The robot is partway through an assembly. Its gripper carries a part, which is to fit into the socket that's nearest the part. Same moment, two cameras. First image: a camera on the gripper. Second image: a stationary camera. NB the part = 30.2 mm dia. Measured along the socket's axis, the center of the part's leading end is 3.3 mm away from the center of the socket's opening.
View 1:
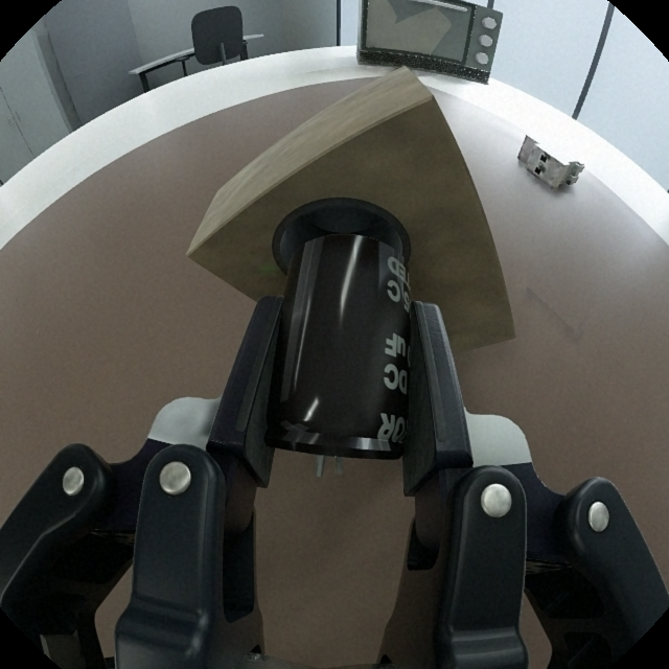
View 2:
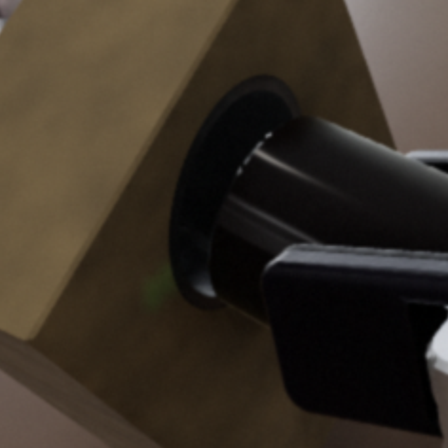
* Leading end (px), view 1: x=349, y=270
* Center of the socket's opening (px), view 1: x=341, y=254
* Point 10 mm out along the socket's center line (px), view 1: x=340, y=285
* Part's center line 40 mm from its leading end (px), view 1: x=333, y=435
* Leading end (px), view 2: x=269, y=209
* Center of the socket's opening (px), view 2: x=242, y=194
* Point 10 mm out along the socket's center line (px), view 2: x=302, y=213
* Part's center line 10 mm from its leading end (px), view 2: x=326, y=237
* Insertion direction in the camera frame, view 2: [-0.84, -0.27, 0.48]
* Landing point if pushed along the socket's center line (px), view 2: x=250, y=203
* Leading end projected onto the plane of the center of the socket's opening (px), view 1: x=349, y=261

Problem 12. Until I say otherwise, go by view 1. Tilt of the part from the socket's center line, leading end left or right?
Right

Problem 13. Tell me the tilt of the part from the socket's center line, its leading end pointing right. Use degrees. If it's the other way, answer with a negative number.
3.7

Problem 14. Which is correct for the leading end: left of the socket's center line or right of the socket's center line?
Right

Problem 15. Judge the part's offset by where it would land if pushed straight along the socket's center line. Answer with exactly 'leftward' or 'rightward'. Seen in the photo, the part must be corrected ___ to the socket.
leftward

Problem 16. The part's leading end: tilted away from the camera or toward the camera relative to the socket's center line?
Toward

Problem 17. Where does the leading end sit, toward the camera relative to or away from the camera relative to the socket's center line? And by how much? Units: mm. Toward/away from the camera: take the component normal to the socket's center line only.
Away, 2.4 mm

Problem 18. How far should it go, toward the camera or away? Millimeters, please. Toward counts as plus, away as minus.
+2.4 mm

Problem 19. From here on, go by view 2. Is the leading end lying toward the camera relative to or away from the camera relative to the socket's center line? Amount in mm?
Away, 3.2 mm

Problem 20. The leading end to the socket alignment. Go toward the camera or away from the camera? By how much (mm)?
Toward, 3.2 mm
